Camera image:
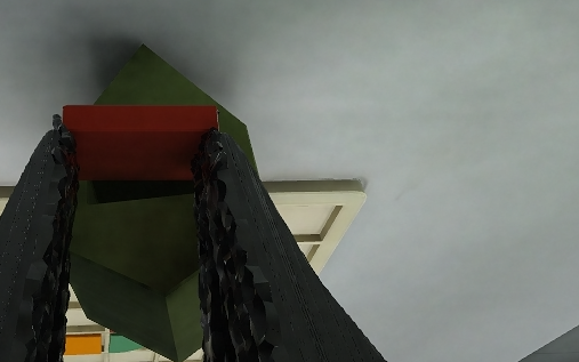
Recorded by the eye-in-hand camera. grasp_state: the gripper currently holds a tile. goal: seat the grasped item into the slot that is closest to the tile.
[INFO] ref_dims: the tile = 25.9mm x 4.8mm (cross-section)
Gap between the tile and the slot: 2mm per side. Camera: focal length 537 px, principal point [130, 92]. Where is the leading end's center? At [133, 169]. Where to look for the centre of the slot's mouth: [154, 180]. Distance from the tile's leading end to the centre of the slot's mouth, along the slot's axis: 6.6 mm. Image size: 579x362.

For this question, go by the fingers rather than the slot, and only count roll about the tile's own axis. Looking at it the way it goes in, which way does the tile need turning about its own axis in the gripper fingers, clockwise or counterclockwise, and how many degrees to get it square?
2° clockwise
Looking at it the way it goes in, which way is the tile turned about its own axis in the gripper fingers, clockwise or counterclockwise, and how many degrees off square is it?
2° counterclockwise
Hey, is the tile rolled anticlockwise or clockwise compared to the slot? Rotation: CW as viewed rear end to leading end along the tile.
clockwise
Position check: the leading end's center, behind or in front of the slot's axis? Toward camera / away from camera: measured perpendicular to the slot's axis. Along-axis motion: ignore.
in front
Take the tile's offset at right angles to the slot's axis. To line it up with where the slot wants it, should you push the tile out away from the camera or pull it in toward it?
Push out
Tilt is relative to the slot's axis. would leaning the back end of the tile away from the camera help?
yes
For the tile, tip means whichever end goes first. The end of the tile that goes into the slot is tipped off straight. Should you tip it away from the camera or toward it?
toward
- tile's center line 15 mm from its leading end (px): [137, 142]
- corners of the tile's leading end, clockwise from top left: [71, 158], [195, 158], [196, 180], [70, 180]
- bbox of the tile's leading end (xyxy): [70, 158, 196, 180]
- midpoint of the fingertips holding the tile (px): [137, 141]
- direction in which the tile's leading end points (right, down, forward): [-0.04, 0.46, 0.89]
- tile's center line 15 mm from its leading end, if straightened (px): [123, 122]
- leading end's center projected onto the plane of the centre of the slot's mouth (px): [137, 187]
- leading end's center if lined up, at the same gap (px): [151, 162]
